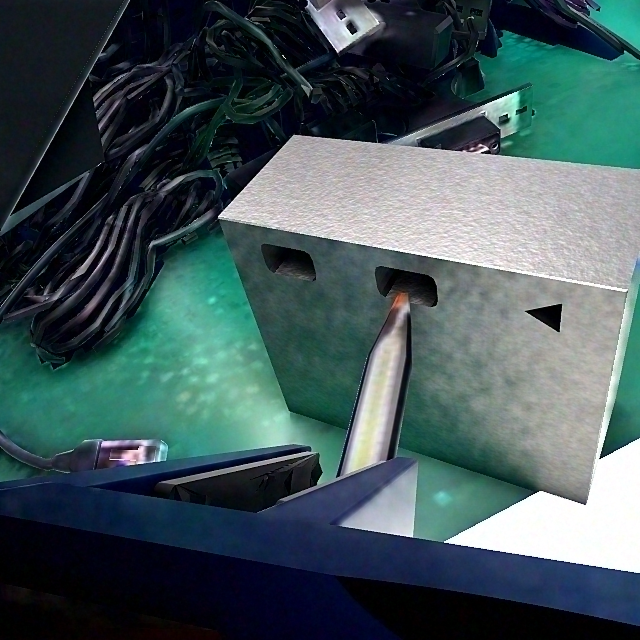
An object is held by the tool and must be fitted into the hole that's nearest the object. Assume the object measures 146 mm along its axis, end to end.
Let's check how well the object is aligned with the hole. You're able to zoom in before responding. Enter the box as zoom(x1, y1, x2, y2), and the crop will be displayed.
zoom(300, 220, 490, 410)
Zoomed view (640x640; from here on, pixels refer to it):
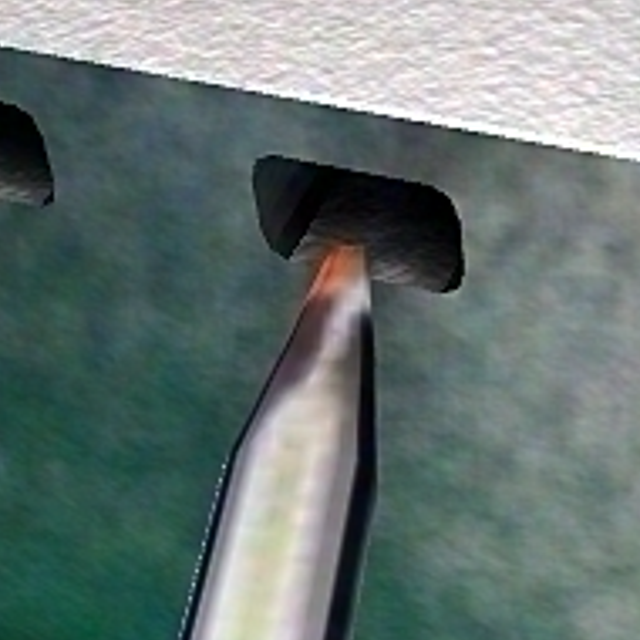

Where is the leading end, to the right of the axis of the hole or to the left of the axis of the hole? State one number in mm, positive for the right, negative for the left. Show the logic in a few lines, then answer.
Leading end at (350, 249), hole at (356, 224)
Gap along the axis ≈ 2.3 mm
Pushed straight in, it lands at (363, 227)
Its miss has a component of 7.2 px to the right
Scale that way ≈ 14.28 px/mm
Offset = 7.2 / 14.28 = 0.5 mm
Answer: +0.5

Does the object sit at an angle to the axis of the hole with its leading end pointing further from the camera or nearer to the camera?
Further
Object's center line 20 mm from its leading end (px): (302, 472)
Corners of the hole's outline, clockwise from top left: (246, 149), (457, 190), (467, 299), (264, 255)
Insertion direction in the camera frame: [0.46, -0.68, 0.56]
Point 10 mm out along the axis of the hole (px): (299, 321)
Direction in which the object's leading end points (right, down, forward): [0.24, -0.74, 0.63]
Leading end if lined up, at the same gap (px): (344, 246)
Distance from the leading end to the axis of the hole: 0.5 mm
